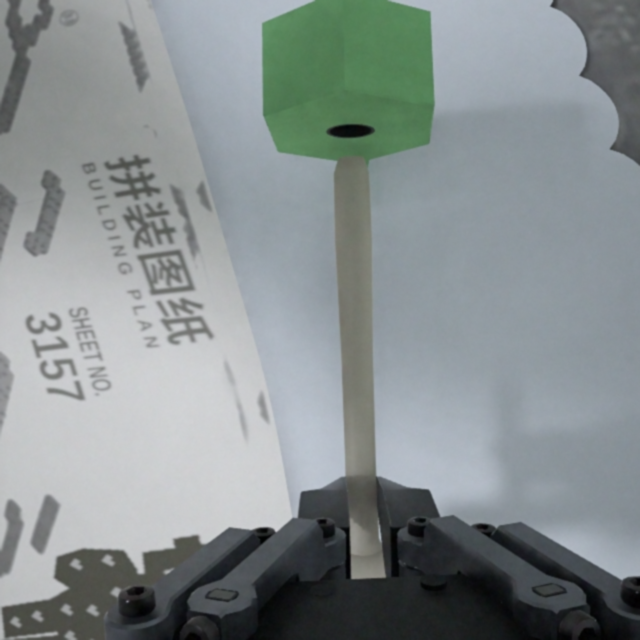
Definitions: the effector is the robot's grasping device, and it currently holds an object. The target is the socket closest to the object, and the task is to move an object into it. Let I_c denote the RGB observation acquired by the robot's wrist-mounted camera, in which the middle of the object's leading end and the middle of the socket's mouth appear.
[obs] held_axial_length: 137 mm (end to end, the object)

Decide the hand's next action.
Shift the object 5.7 mm toward the camera. Then slide it straight in.
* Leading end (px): (350, 156)
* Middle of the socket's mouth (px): (350, 131)
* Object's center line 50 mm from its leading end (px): (355, 307)
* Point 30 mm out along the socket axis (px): (352, 222)
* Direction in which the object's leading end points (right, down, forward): [-0.02, -0.99, 0.16]
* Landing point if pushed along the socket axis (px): (350, 138)
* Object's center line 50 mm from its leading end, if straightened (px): (354, 307)
